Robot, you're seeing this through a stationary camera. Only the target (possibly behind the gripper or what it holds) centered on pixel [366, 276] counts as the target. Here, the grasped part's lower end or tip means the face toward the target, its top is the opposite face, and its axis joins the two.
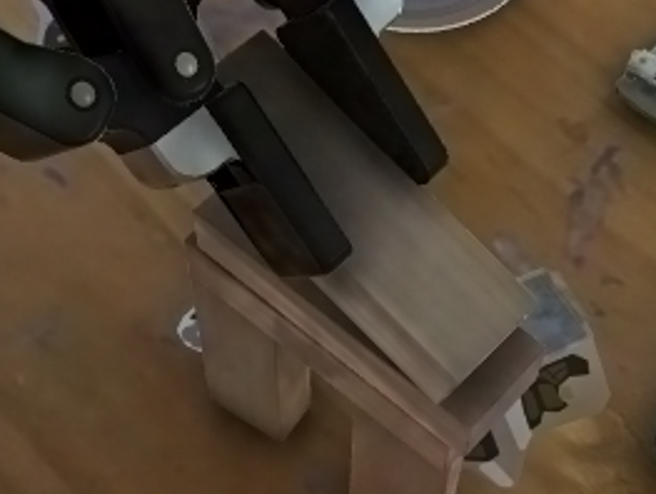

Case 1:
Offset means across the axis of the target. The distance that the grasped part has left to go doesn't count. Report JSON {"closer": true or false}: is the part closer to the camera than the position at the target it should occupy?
{"closer": false}
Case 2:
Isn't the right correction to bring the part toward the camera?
Yes
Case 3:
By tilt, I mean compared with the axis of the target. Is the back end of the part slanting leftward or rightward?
It slants rightward.
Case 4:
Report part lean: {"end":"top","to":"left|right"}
{"end":"top","to":"right"}
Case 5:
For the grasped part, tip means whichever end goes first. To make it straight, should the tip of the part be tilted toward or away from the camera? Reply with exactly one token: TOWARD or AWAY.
TOWARD
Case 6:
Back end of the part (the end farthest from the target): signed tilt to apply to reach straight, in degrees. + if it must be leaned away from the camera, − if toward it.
7°
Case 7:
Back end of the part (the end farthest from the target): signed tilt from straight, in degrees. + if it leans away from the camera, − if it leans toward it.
-7°
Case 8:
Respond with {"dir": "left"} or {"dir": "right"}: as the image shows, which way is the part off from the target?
{"dir": "left"}
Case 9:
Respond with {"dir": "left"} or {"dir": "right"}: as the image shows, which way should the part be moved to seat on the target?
{"dir": "right"}
